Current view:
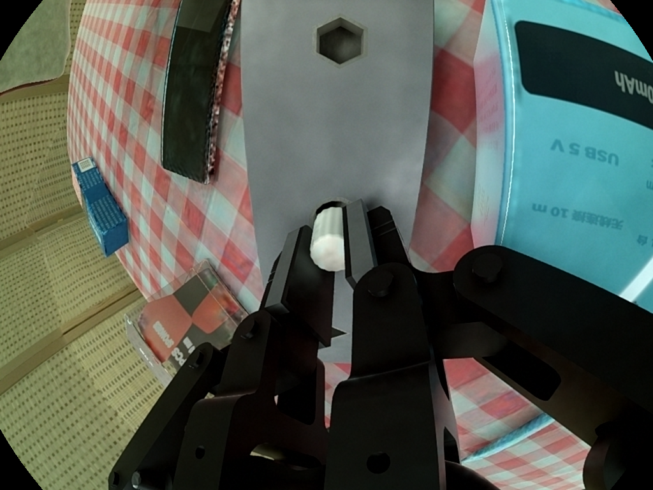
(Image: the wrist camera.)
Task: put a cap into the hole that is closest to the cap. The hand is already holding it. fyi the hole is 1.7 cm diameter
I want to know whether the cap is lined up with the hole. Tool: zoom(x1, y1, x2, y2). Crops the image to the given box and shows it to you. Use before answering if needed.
zoom(290, 160, 390, 260)
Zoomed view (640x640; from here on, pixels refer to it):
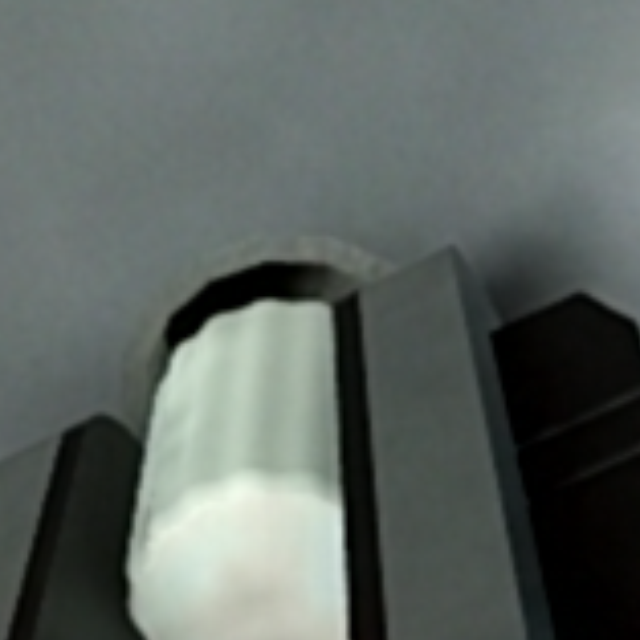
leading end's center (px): [288, 411]
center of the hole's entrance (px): [291, 395]
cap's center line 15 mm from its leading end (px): [277, 563]
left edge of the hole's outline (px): [144, 387]
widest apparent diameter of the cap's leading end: 260 px
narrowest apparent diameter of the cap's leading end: 223 px
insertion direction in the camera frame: [0.05, -0.53, 0.85]
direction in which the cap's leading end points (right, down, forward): [0.06, -0.57, 0.82]
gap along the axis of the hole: 2.6 mm
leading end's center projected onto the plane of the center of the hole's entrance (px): [289, 391]

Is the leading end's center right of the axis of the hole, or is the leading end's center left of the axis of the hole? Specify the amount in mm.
left, 0.1 mm

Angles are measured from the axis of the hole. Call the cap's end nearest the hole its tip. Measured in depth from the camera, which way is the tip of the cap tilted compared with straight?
Toward the camera

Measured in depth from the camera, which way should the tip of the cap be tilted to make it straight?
Away from the camera
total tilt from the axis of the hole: 3°
